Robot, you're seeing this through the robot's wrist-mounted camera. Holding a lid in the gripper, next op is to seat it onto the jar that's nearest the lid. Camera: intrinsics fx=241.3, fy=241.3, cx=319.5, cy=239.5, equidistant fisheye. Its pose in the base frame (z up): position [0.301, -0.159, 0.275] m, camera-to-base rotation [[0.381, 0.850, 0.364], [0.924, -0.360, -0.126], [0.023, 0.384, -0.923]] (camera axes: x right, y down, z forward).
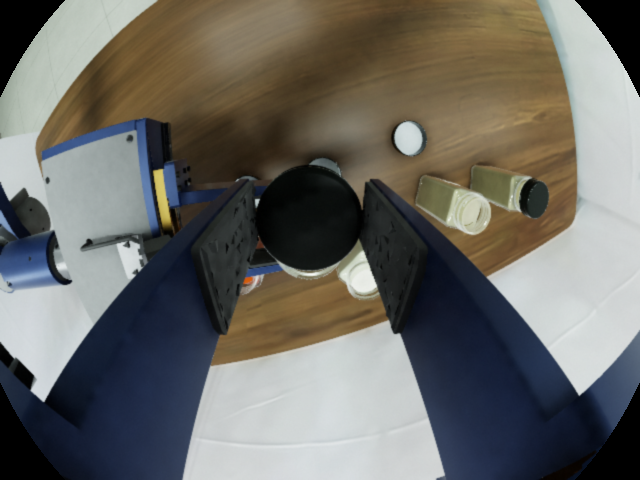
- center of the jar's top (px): [308, 250]
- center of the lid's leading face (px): [309, 215]
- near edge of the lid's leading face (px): [312, 164]
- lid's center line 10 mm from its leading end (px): [309, 220]
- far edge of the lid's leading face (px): [307, 261]
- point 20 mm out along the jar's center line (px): [307, 270]
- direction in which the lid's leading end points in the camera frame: [-0.03, -0.30, 0.95]
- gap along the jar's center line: 16.0 mm
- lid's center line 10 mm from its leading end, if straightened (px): [309, 222]
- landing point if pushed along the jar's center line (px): [310, 205]
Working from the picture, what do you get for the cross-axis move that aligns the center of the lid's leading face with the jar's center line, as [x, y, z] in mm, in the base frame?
[21.5, -10.1, 0.0]
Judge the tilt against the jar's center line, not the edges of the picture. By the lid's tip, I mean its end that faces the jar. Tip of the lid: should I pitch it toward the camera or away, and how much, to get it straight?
Toward, 5°
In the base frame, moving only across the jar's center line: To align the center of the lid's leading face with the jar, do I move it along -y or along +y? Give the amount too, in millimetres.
10.1 mm -y
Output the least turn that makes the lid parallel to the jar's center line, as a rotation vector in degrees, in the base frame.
[2, 5, 0]
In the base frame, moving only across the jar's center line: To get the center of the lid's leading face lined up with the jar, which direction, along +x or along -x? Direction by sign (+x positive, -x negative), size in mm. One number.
21.5
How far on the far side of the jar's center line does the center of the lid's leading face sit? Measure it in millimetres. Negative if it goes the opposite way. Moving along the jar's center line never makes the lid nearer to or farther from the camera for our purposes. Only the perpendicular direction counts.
-23.7
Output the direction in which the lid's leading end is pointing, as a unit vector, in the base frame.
[0.08, -0.04, -1.00]
